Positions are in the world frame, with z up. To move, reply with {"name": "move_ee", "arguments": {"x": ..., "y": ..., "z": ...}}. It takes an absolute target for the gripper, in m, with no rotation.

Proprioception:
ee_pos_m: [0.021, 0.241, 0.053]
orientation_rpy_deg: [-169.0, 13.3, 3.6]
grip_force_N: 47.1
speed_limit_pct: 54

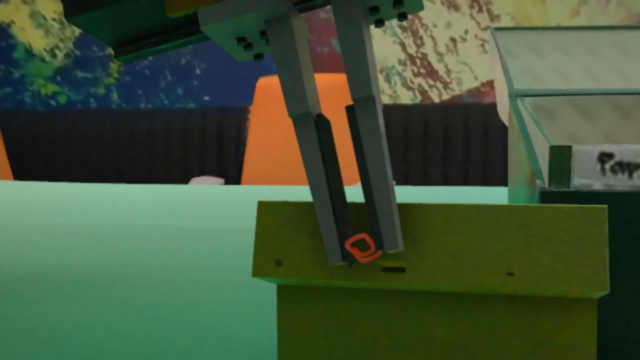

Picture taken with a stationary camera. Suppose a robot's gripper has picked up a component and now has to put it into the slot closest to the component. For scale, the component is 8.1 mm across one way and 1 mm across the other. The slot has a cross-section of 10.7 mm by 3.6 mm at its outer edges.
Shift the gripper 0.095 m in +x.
{"name": "move_ee", "arguments": {"x": 0.116, "y": 0.241, "z": 0.053}}
